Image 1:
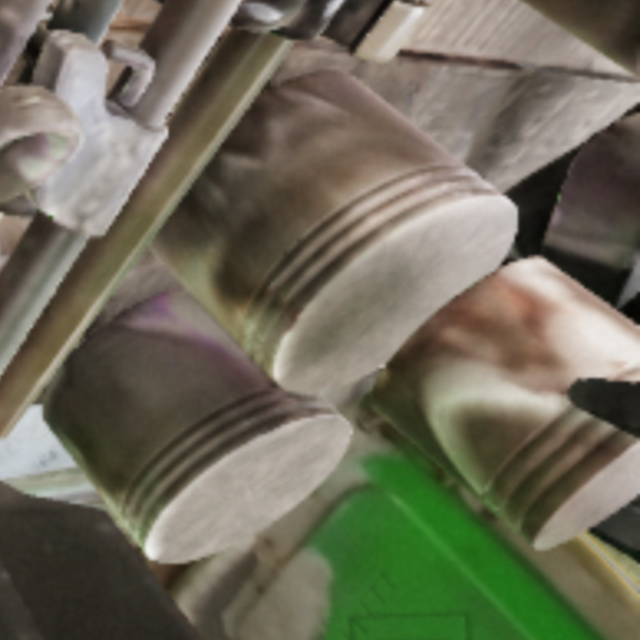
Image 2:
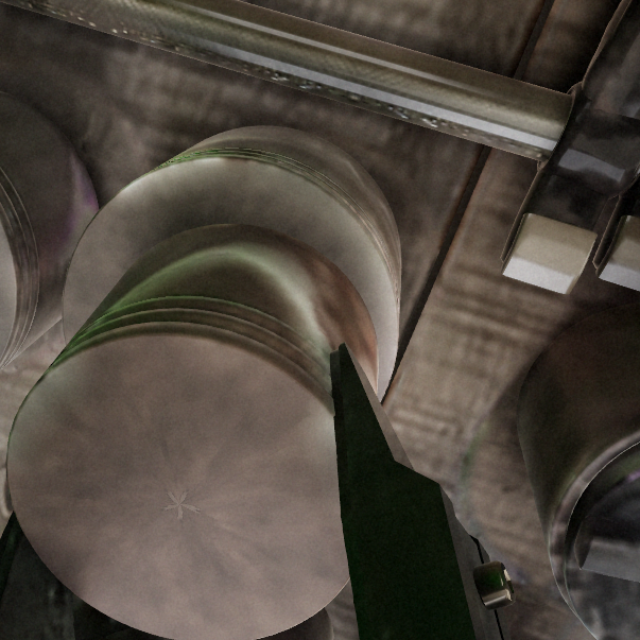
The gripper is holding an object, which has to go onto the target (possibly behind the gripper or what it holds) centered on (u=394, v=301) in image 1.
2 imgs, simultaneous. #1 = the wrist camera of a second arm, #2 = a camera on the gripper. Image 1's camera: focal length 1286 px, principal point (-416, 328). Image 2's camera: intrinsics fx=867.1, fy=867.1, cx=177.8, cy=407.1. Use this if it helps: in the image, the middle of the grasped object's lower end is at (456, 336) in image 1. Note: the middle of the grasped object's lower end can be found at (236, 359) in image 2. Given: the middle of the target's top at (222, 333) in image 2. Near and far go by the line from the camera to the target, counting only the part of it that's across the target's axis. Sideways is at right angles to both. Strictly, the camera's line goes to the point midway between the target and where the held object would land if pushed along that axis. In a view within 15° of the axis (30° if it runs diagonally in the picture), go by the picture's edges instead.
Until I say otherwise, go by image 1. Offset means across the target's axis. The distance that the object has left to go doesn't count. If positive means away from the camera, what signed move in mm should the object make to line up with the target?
+6 mm
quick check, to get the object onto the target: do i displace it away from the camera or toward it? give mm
away from the camera, 6 mm
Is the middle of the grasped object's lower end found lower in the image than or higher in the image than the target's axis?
Higher
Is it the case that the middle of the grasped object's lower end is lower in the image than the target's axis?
No
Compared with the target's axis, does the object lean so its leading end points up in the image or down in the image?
Down
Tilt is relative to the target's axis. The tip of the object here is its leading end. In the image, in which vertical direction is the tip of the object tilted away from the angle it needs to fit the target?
Down
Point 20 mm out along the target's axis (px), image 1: (447, 350)
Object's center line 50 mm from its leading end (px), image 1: (624, 470)
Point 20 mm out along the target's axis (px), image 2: (203, 364)
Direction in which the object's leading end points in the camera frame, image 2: [0.22, -0.47, 0.85]
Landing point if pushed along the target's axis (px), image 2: (252, 327)
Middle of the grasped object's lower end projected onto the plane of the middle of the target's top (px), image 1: (401, 286)
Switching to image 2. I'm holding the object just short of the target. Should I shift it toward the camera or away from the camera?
I should shift it away from the camera.
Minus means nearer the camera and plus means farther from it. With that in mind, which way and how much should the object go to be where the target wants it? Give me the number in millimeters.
+5 mm
